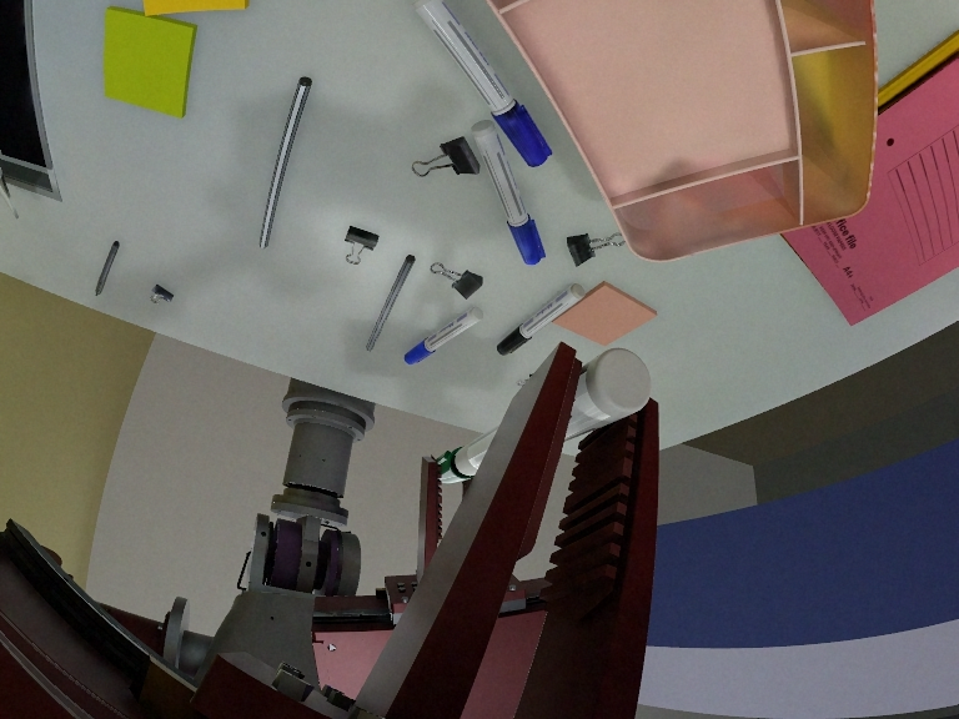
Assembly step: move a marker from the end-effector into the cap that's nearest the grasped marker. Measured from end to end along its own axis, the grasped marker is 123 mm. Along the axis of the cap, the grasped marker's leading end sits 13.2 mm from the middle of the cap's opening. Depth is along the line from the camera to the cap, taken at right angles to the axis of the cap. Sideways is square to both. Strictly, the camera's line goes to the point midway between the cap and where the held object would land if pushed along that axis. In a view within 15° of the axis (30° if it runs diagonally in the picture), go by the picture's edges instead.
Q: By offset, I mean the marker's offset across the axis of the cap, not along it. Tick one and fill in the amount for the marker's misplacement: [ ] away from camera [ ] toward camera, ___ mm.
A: Toward camera, 2.0 mm
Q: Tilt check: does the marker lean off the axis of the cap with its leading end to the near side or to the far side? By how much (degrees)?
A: Far side, 1°
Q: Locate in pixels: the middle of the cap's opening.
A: (465, 462)
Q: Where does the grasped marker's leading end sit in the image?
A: (469, 461)
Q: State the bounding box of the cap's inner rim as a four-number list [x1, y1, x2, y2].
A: [450, 447, 479, 477]
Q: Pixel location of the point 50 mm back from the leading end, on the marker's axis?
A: (505, 443)
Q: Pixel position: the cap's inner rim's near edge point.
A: (452, 469)
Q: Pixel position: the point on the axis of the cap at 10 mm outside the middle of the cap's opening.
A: (470, 459)
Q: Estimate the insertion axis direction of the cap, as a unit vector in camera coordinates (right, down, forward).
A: [-0.27, 0.36, 0.89]
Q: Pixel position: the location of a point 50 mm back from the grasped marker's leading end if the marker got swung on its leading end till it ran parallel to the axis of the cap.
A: (506, 440)
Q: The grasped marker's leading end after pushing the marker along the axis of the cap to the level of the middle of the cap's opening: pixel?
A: (462, 465)
